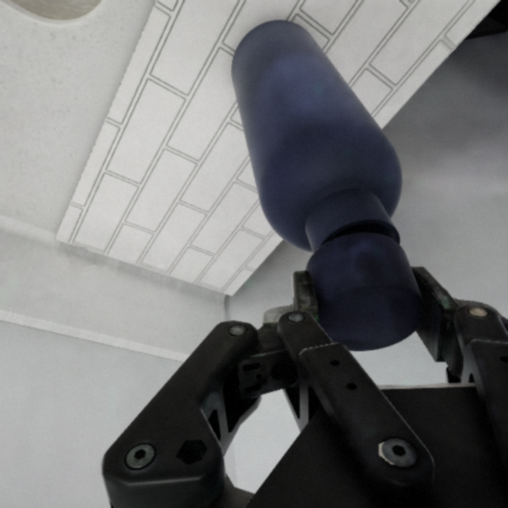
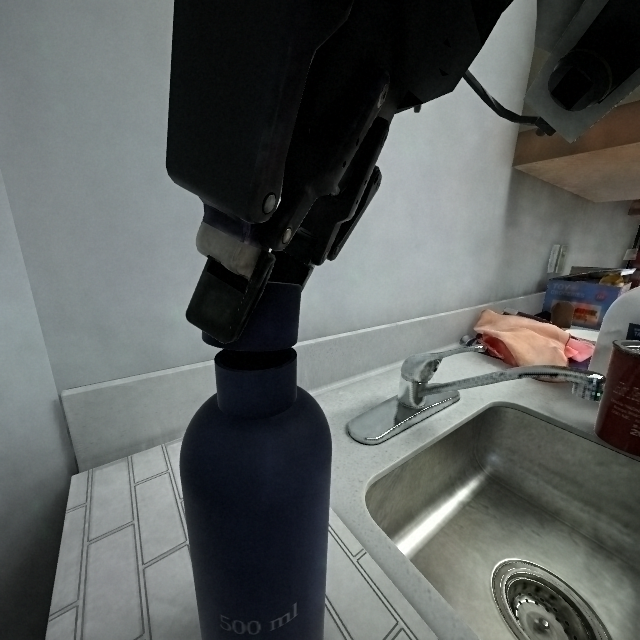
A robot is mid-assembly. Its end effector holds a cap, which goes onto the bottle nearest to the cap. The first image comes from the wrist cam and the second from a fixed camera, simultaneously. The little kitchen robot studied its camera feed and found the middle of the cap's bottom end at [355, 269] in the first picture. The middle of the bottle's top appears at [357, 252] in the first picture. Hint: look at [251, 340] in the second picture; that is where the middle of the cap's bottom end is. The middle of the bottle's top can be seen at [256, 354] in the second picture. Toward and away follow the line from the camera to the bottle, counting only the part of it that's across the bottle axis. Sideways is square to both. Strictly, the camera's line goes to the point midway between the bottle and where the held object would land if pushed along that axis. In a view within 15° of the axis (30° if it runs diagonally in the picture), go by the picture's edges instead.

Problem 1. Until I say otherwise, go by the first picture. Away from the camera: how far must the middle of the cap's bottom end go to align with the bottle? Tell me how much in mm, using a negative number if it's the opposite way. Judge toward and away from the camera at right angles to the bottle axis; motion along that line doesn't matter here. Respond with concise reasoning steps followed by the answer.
The first picture: leading end at [355, 269], bottle at [357, 252]
The second picture: leading end at [251, 340], bottle at [256, 354]
Let g be the gap along the axis, d the offset away from the first picture's camera, and s the offset to the right in the first picture
s ≈ -3.9 mm
In the first picture it looks 6.0 mm out along the axis: 0.76 g + 0.65 d + 0.01 s = 6.0
In the second picture it looks -2.1 mm across the axis (right is positive): -0.99 d - 0.13 s = -2.1
Solving: g = 5.7 mm, d = 2.6 mm
So: -2.6
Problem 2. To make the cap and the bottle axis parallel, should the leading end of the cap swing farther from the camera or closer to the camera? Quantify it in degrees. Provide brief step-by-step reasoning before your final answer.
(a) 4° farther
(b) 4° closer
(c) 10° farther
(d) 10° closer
Leading end at [355, 269]
20 mm back along its center line: [363, 306]
If it were straight, that would be at [370, 306]
The difference has a component of 2.2 px closer to the camera
At about 1.44 px/mm, that's 2.2 / 1.44 = 1.5 mm
Its rear end leans asin(1.5 / 20) = 4° that way, so its leading end points farther from the camera
So: b
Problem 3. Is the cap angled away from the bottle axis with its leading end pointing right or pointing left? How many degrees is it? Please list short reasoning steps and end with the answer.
Leading end at [355, 269]
20 mm back along its center line: [363, 306]
If it were straight, that would be at [370, 306]
The difference has a component of 6.5 px left
At about 2.62 px/mm, that's 6.5 / 2.62 = 2.5 mm
Its rear end leans asin(2.5 / 20) = 7° that way, so its leading end points right
So: 7° right
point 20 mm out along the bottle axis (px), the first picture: [373, 287]
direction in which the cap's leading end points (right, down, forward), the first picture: [0.02, -0.69, 0.72]
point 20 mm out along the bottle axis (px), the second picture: [255, 312]
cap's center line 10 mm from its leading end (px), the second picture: [252, 318]
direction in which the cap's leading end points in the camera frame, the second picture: [-0.09, 0.99, 0.13]
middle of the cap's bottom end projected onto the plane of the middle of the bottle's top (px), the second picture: [251, 351]
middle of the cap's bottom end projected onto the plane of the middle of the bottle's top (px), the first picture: [351, 259]
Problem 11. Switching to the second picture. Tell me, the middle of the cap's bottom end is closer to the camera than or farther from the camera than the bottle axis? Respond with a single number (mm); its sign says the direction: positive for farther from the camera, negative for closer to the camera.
4.2
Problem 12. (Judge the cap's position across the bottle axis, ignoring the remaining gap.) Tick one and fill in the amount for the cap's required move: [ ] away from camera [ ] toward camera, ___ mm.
Toward camera, 4.2 mm
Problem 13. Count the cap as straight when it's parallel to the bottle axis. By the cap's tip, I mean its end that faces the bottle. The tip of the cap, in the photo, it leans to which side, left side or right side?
left
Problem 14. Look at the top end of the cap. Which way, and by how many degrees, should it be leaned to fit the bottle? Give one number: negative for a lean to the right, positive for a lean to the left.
+5°
